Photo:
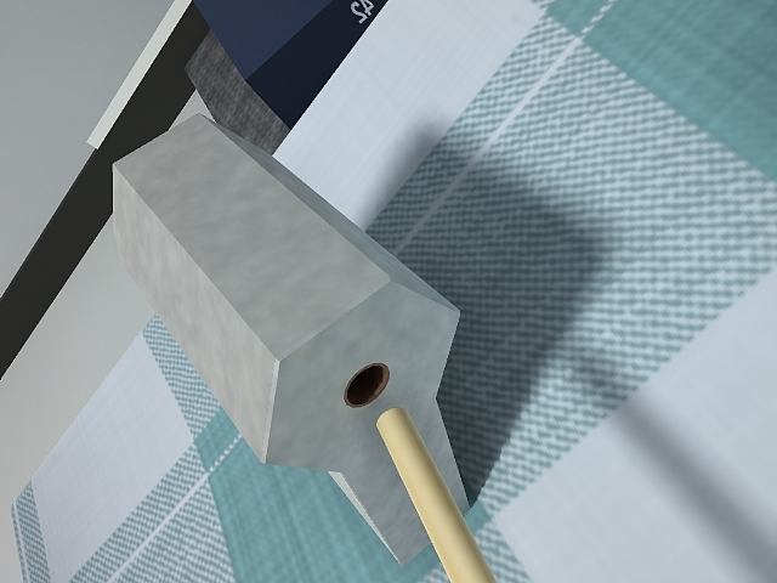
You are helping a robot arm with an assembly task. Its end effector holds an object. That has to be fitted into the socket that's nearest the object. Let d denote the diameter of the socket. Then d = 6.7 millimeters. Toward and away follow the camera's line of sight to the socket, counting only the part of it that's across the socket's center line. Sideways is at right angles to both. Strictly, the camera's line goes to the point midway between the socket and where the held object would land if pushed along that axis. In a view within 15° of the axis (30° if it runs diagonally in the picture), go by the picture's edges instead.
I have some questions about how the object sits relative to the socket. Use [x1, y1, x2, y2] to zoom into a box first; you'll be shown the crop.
[280, 350, 490, 560]
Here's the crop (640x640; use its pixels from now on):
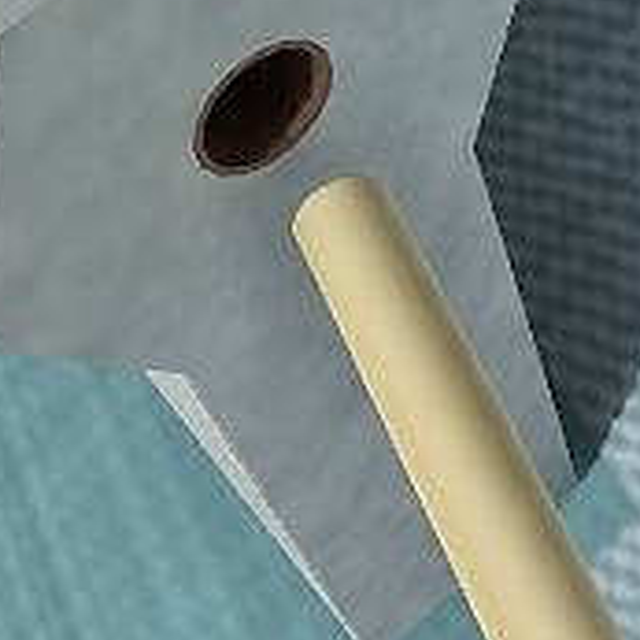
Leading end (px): (337, 203)
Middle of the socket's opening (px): (264, 108)
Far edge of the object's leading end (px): (357, 225)
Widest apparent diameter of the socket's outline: 146 px
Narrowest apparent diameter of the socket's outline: 84 px
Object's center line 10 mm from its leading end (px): (423, 376)
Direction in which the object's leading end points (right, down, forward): [-0.38, -0.64, 0.67]
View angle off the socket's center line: 55°
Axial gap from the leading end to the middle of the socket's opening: 3.0 mm
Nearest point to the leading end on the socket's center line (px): (301, 148)
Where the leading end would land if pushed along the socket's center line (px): (301, 164)
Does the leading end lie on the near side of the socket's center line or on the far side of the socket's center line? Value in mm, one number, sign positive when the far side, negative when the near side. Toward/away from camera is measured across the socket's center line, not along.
5.5
